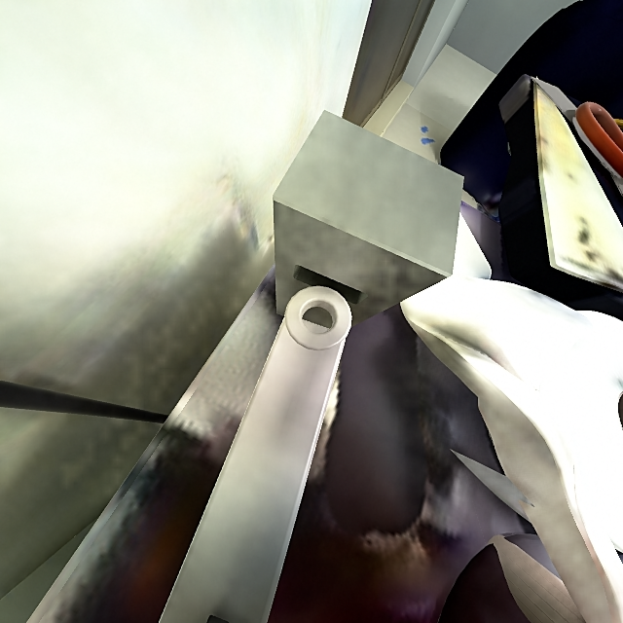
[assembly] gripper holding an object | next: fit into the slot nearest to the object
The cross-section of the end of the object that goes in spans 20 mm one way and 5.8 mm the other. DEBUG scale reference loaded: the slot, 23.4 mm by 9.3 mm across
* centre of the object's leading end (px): (327, 290)
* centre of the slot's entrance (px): (328, 286)
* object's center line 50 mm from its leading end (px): (264, 471)
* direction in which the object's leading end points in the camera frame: [0.33, -0.89, 0.32]
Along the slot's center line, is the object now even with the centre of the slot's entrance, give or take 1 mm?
yes
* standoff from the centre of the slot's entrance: 0.05 cm
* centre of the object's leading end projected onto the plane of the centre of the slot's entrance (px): (328, 289)
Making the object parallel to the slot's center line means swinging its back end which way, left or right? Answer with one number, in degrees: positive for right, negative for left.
-1.0
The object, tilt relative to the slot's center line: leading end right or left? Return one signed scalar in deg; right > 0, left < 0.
-1.0
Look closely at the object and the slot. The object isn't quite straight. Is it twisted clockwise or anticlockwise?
anticlockwise
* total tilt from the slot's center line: 1.0 deg
